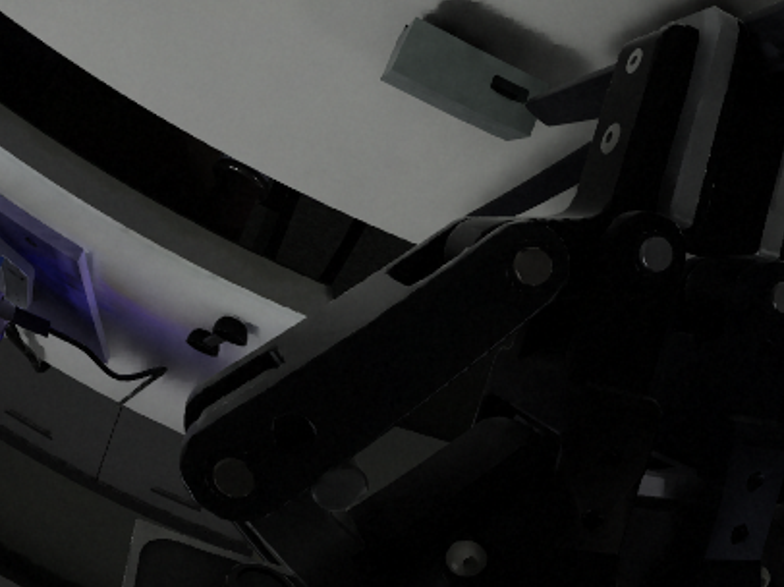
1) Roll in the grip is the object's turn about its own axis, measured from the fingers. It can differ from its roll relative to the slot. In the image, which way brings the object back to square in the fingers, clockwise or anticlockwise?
anticlockwise

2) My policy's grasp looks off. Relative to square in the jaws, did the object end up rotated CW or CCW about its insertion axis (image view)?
CW

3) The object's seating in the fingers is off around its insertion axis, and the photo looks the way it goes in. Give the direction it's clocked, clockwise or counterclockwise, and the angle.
clockwise, 16°

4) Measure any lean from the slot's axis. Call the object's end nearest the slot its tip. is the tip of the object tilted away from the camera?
no

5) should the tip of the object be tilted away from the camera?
yes

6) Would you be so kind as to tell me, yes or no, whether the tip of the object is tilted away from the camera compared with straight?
No

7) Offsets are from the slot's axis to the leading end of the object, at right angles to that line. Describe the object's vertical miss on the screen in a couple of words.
Too far down

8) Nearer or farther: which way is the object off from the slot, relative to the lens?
Farther

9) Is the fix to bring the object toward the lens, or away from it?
Toward the lens, 2.8 mm.

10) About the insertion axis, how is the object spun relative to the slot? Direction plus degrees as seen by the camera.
CW 15°

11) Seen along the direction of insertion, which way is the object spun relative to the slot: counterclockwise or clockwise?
It's spun clockwise.

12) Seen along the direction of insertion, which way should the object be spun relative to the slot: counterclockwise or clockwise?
It should be spun counterclockwise.
